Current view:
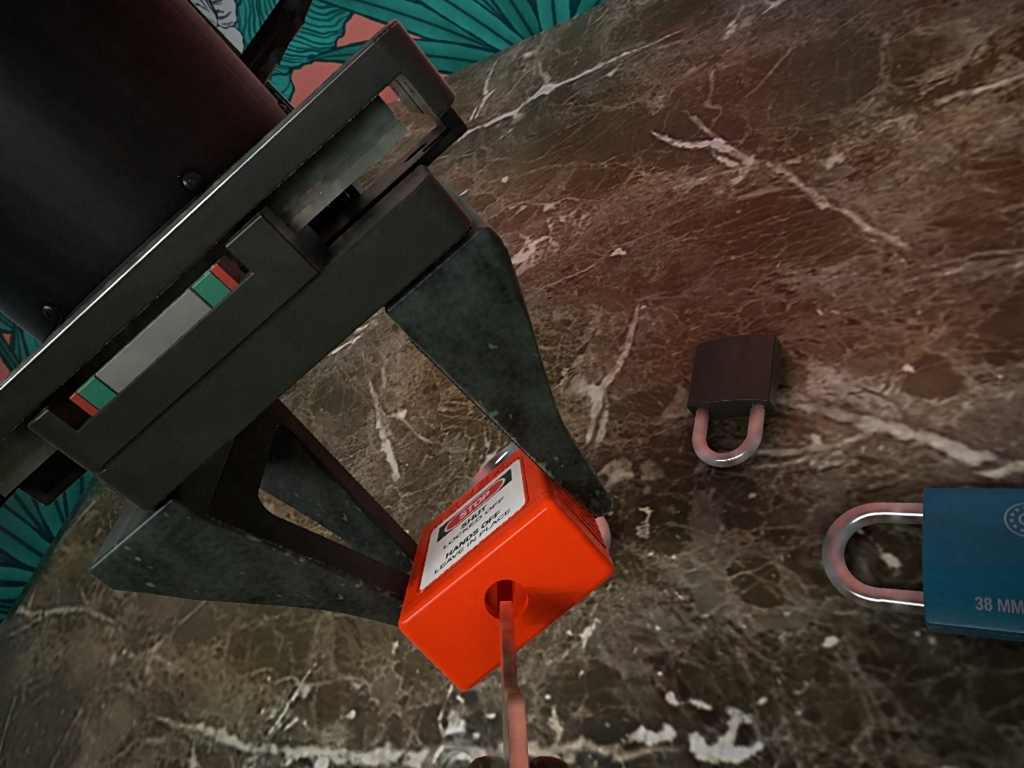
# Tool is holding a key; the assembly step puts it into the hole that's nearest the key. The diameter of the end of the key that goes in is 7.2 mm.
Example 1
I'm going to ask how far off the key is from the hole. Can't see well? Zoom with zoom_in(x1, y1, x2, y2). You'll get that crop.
zoom_in(410, 568, 610, 768)
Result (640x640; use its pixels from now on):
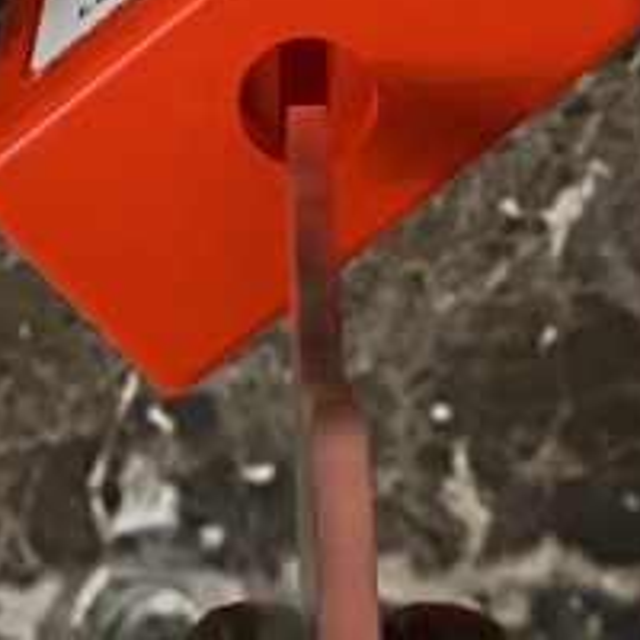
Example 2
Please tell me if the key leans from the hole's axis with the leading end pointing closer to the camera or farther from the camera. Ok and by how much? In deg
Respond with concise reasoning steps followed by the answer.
Leading end at (305,135)
30 mm back along its center line: (324,505)
If it were straight, that would be at (322,483)
The difference has a component of 22.3 px farther from the camera
At about 20.3 px/mm, that's 22.3 / 20.3 = 1.1 mm
Its rear end leans asin(1.1 / 30) = 2° that way, so its leading end points closer to the camera
Answer: Closer, 2°
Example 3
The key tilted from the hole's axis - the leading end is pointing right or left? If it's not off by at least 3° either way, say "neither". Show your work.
Leading end at (305,135)
30 mm back along its center line: (324,505)
If it were straight, that would be at (322,483)
The difference has a component of 1.5 px right
At about 22.82 px/mm, that's 1.5 / 22.82 = 0.1 mm
Its rear end leans asin(0.1 / 30) = 0° that way
Answer: neither
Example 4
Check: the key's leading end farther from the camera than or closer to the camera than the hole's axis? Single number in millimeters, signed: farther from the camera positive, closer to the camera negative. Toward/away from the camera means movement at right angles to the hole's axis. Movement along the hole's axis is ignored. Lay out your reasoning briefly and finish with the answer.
Leading end at (305,135), hole at (308,102)
Gap along the axis ≈ 4.4 mm
Pushed straight in, it lands at (304,97)
Its miss has a component of 5.2 px closer to the camera
Scale that way ≈ 15.64 px/mm
Offset = 5.2 / 15.64 = 0.3 mm
Answer: -0.3
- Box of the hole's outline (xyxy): [237, 37, 378, 168]
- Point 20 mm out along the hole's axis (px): (317,299)
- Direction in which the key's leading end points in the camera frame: [-0.04, -0.22, 0.97]
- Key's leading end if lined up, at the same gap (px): (309,140)
